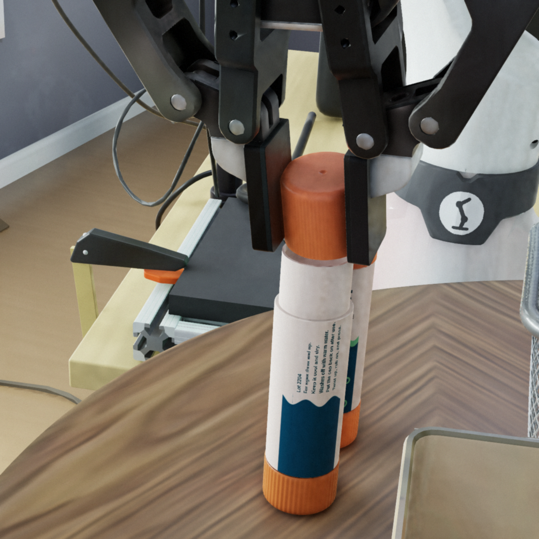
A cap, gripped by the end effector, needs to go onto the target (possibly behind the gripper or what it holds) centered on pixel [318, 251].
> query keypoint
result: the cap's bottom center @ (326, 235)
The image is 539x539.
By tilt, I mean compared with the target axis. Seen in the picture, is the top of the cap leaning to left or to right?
left
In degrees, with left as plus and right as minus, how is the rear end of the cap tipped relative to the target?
+7°
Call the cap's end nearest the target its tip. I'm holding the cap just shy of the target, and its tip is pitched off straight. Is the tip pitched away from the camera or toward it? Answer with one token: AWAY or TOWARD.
AWAY
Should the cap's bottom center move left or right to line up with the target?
Left
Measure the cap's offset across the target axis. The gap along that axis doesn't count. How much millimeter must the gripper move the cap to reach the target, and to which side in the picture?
2.4 mm to the left
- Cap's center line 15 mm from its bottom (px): (324, 197)
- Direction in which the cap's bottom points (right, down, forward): [0.08, 0.80, 0.60]
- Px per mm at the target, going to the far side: 1.2
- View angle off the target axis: 66°
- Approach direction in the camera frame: [-0.05, 0.90, 0.43]
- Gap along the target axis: 5.7 mm
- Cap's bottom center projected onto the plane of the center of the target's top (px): (325, 251)
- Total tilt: 14°
